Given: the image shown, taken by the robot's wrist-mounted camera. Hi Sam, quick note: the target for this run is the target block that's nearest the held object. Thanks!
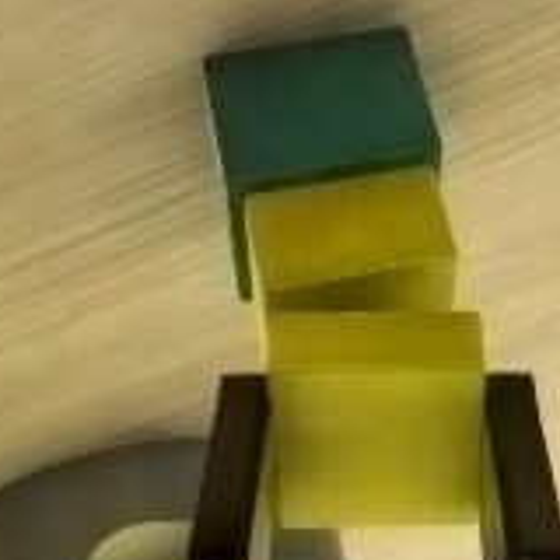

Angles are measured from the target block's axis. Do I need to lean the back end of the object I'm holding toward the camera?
No.
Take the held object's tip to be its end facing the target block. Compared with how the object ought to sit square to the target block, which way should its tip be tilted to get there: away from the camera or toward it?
Toward it
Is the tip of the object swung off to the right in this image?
Yes.
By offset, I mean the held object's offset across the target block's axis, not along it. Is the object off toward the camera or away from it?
toward
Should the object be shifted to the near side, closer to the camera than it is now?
No
